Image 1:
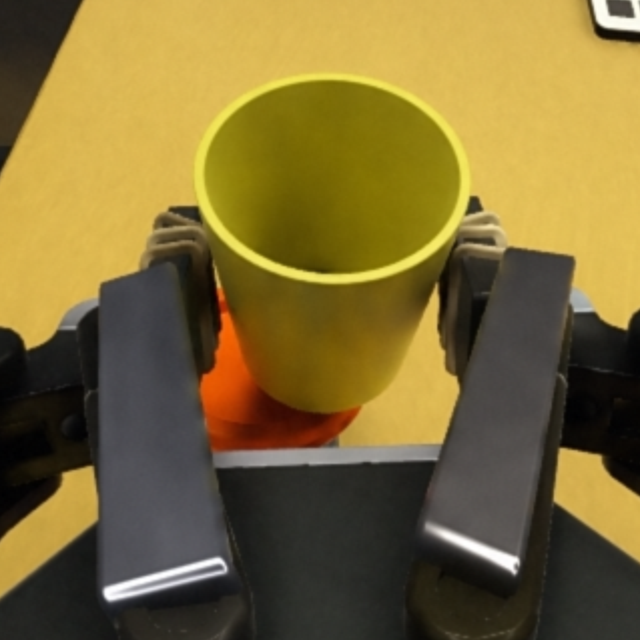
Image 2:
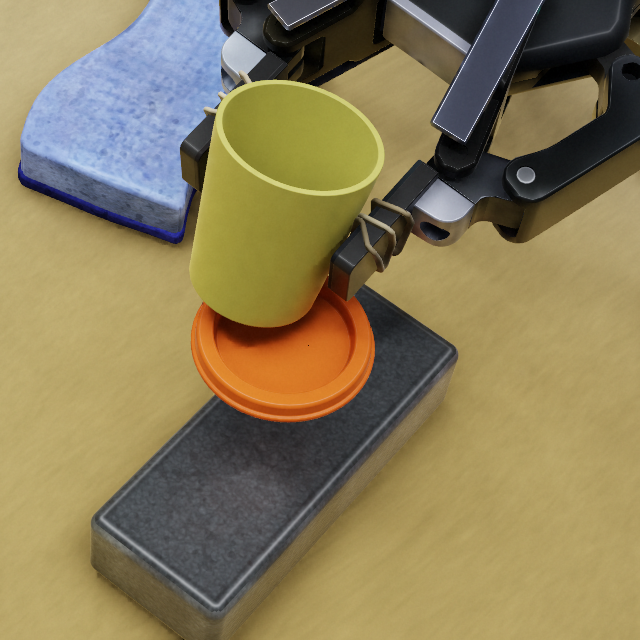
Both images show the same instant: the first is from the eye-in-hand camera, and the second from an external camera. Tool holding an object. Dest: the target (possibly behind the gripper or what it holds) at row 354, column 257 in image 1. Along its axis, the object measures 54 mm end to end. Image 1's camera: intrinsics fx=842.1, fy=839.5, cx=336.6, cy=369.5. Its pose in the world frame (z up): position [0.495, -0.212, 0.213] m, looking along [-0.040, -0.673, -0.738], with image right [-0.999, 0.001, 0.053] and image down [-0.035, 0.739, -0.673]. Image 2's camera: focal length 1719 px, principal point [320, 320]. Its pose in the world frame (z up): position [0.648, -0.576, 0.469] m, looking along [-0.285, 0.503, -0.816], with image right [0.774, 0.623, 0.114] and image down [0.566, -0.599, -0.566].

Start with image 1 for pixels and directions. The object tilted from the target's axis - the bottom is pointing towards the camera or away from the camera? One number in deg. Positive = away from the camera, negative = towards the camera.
13
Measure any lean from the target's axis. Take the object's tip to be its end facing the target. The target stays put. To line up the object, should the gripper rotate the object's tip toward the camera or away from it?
Rotate the tip 13° toward the camera.
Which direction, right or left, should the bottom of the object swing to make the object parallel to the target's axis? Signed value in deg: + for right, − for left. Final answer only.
-1
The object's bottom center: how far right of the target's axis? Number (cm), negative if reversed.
1.46
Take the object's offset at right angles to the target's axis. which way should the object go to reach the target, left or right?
left
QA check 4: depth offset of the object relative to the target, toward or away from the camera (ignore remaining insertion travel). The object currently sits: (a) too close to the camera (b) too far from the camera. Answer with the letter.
a
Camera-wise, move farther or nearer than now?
Farther
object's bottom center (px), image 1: [323, 340]
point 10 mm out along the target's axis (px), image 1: [256, 323]
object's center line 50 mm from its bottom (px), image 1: [332, 185]
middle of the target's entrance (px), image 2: [284, 332]
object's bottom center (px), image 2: [252, 281]
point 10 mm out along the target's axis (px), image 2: [288, 311]
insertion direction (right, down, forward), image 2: [-0.11, 0.57, 0.82]
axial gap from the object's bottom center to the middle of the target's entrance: 0.78 cm
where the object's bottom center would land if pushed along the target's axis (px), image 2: [249, 297]
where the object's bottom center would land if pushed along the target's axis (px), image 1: [321, 364]
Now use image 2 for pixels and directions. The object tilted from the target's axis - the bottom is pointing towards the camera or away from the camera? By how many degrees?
towards, 11°
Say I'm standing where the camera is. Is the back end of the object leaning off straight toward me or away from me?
Away
